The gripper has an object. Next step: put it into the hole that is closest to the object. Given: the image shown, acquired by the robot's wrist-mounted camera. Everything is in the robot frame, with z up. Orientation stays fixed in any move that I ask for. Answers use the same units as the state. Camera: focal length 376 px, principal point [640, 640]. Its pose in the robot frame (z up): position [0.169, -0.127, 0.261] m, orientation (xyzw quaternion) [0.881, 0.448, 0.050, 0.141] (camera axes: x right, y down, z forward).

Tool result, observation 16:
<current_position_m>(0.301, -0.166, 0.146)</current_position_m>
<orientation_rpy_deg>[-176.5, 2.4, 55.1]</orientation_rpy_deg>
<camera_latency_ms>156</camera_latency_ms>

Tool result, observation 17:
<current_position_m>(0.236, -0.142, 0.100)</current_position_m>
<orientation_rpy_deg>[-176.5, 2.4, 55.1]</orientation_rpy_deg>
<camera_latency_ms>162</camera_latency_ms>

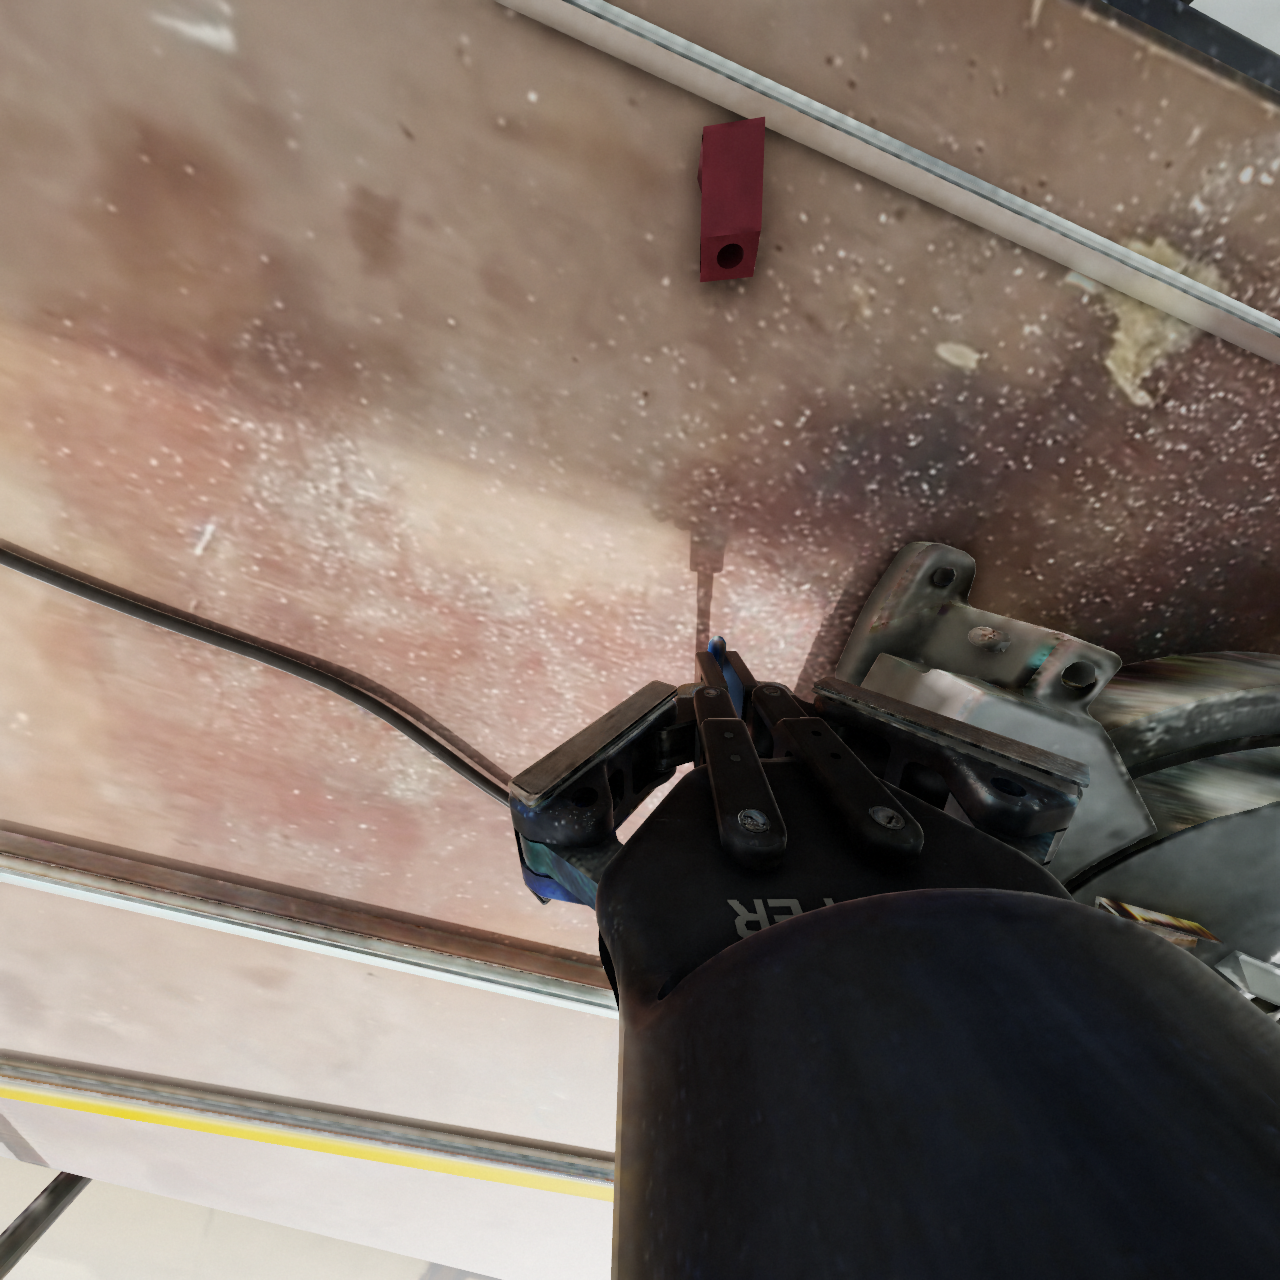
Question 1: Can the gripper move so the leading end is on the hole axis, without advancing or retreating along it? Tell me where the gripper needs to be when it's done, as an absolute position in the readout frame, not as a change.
(0.236, -0.142, 0.100)

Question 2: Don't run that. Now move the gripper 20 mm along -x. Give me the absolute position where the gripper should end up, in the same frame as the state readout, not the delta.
(0.216, -0.142, 0.100)
